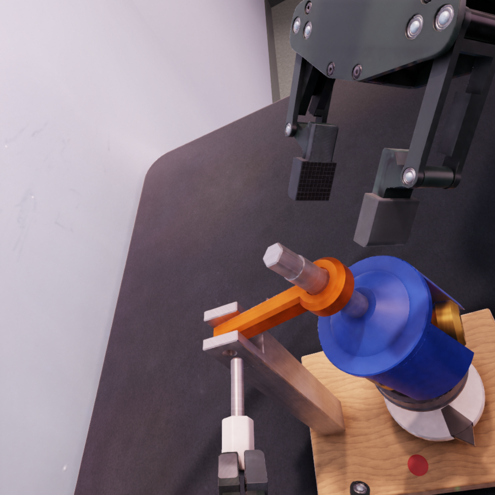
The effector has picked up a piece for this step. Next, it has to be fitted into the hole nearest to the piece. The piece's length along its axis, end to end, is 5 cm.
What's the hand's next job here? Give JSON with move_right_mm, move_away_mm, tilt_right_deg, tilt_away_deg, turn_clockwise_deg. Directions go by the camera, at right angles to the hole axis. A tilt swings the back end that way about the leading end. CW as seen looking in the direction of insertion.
{"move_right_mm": -3.6, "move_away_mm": 4.2, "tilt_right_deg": 0, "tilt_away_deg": -4, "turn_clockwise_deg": 0}
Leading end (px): [237, 358]
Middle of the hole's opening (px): [229, 353]
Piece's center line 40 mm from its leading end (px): [238, 447]
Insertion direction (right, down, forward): [-0.03, -0.77, 0.64]
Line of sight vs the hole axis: 64°
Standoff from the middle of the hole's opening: 5.2 mm
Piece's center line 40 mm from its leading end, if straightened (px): [238, 446]
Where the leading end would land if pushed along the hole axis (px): [236, 349]
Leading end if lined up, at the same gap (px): [229, 362]
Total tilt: 4°
